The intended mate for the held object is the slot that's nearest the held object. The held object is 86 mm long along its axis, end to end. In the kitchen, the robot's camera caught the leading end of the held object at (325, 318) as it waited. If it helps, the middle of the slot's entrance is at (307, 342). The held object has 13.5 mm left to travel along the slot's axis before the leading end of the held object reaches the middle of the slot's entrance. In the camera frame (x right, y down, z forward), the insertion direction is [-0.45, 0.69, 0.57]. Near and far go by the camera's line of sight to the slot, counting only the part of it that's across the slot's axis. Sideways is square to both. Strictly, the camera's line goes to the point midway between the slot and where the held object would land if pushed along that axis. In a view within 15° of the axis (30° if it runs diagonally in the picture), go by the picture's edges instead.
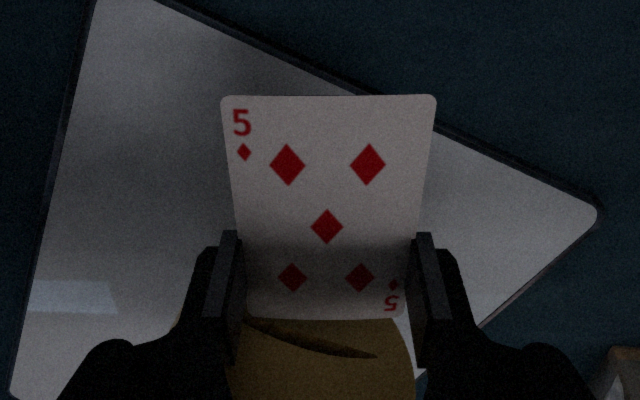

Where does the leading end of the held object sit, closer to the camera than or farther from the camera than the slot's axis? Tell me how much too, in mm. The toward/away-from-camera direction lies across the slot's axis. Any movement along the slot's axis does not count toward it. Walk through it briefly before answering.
Leading end at (325, 318), slot at (307, 342)
Gap along the axis ≈ 13.5 mm
Pushed straight in, it lands at (309, 338)
Its miss has a component of 3.6 px farther from the camera
Scale that way ≈ 2.08 px/mm
Offset = 3.6 / 2.08 = 1.7 mm
Answer: 1.7 mm farther

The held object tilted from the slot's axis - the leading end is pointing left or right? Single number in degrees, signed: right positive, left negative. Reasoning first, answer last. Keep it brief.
Leading end at (325, 318)
50 mm back along its center line: (327, 206)
If it were straight, that would be at (402, 224)
The difference has a component of 67.7 px left
At about 3.4 px/mm, that's 67.7 / 3.4 = 19.9 mm
Its tail end leans asin(19.9 / 50) = 23° that way, so its leading end points right
Answer: 23

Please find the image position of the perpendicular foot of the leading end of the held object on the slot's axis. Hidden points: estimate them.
(324, 321)

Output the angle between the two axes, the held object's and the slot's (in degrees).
26
